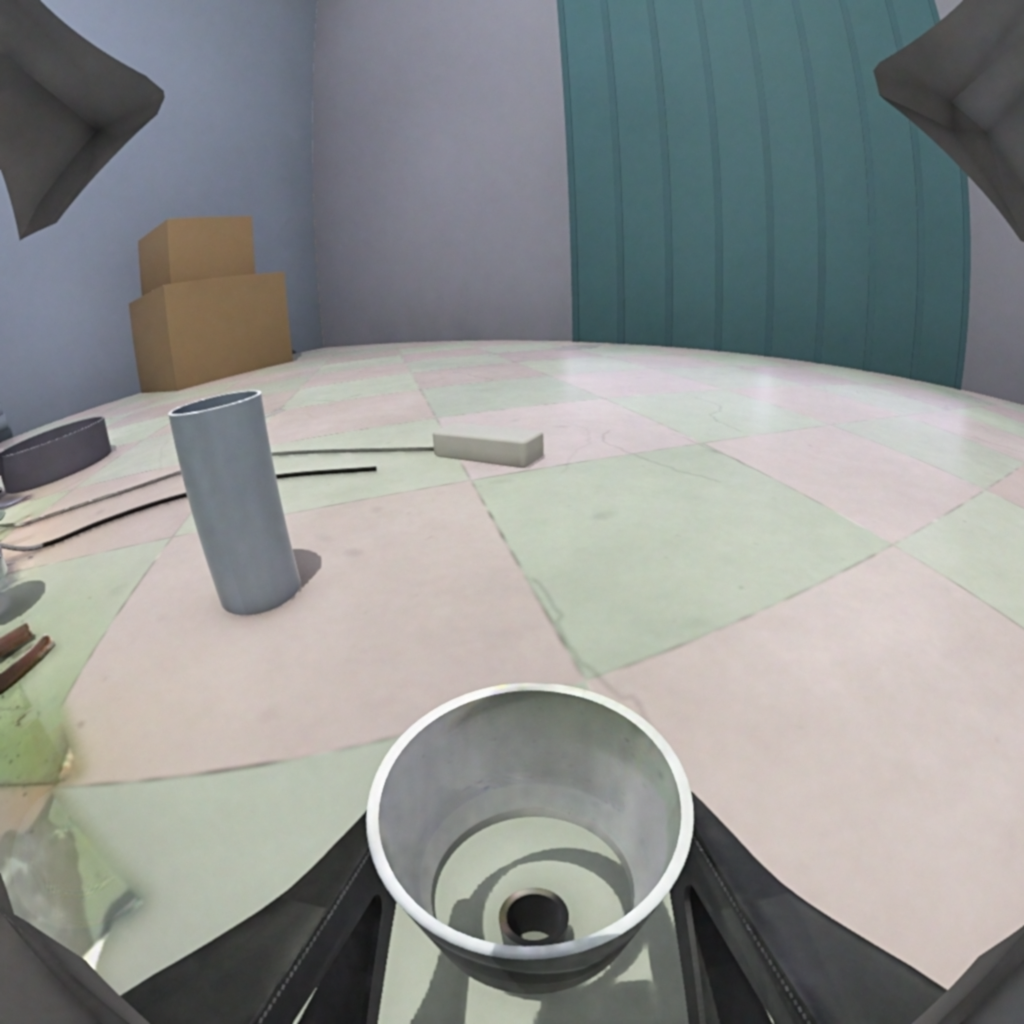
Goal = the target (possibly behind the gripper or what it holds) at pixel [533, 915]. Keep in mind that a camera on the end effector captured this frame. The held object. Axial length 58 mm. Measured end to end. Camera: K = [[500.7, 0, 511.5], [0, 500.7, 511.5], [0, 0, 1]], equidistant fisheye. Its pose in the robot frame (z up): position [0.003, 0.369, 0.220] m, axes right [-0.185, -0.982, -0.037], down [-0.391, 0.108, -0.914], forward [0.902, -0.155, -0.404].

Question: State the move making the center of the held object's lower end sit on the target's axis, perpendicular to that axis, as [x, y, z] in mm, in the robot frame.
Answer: [-3.9, 0.6, 0.0]

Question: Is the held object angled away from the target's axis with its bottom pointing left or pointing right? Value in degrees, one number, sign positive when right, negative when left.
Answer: 0

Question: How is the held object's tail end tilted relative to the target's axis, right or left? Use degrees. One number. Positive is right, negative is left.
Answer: 0

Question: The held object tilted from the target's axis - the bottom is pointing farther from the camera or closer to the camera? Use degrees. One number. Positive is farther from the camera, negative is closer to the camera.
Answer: +5

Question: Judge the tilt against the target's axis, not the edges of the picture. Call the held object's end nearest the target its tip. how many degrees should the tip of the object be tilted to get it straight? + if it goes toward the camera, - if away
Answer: +5°

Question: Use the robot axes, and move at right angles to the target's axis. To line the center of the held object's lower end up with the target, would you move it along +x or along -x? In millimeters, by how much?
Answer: -x, 3.9 mm

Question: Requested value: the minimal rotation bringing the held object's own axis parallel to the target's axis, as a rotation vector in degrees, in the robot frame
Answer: [1, 5, 0]

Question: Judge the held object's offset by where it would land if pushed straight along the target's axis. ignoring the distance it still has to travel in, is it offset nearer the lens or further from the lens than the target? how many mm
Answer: further from the lens, 3.9 mm

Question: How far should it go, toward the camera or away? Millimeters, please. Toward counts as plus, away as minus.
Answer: +3.9 mm

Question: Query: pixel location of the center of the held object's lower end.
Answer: (532, 898)

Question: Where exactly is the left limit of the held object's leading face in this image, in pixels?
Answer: (427, 895)

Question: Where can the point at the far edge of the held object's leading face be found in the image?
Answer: (531, 811)

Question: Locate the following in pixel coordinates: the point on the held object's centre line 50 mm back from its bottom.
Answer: (530, 821)

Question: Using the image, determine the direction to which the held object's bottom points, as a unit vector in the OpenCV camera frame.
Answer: [0.04, 0.87, 0.49]

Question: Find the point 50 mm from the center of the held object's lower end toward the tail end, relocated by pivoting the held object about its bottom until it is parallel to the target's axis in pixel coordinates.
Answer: (531, 799)

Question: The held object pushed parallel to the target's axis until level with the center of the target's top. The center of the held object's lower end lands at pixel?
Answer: (533, 903)
